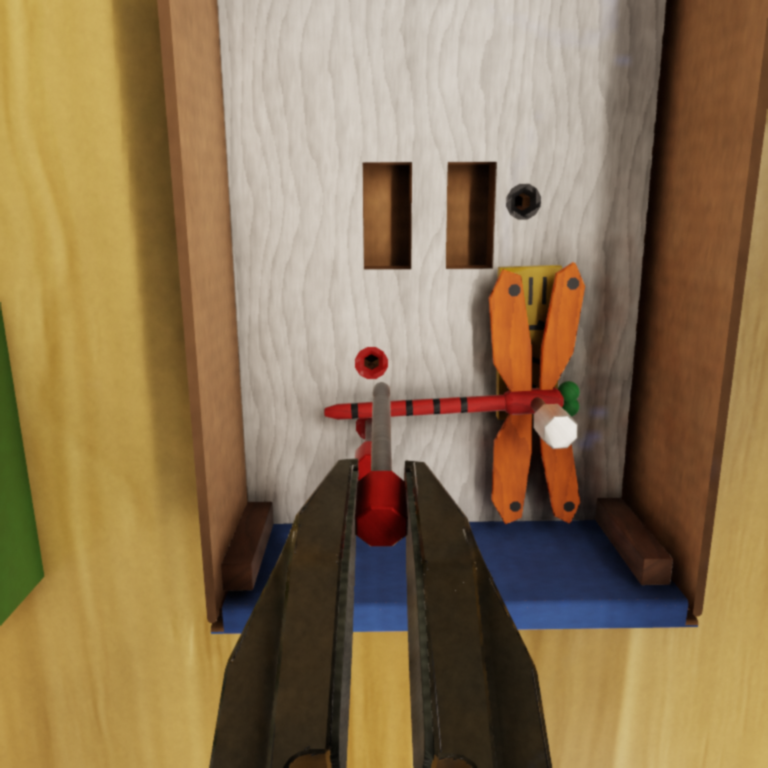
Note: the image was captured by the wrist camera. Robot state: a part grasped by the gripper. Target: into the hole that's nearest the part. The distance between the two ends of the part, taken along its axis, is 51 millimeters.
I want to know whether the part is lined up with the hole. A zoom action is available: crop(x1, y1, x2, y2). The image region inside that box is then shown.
crop(290, 290, 460, 460)
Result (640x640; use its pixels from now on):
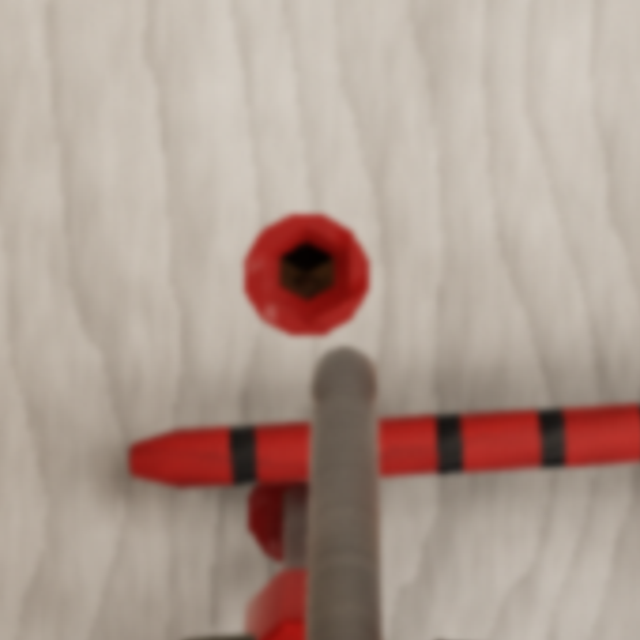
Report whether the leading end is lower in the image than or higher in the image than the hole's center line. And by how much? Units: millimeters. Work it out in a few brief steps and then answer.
Leading end at (344, 355), hole at (306, 275)
Gap along the axis ≈ 45.9 mm
Pushed straight in, it lands at (337, 209)
Its miss has a component of 65.9 px toward the top of the picture
Scale that way ≈ 12.2 px/mm
Offset = 65.9 / 12.2 = 5.4 mm
Final answer: 5.4 mm higher
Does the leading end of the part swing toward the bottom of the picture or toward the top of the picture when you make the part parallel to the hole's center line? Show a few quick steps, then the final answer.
Leading end at (344, 355)
20 mm back along its center line: (344, 527)
If it were straight, that would be at (348, 448)
The difference has a component of 82.9 px toward the bottom of the picture
At about 17.23 px/mm, that's 82.9 / 17.23 = 4.8 mm
Its back end leans asin(4.8 / 20) = 14° that way, so its leading end points toward the top of the picture
Final answer: down
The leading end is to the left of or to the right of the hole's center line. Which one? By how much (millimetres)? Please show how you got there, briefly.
Leading end at (344, 355), hole at (306, 275)
Gap along the axis ≈ 45.9 mm
Pushed straight in, it lands at (337, 209)
Its miss has a component of 30.6 px to the right
Scale that way ≈ 12.47 px/mm
Offset = 30.6 / 12.47 = 2.5 mm
Final answer: 2.5 mm right
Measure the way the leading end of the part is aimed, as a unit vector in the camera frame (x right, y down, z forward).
[0.00, -0.48, 0.88]
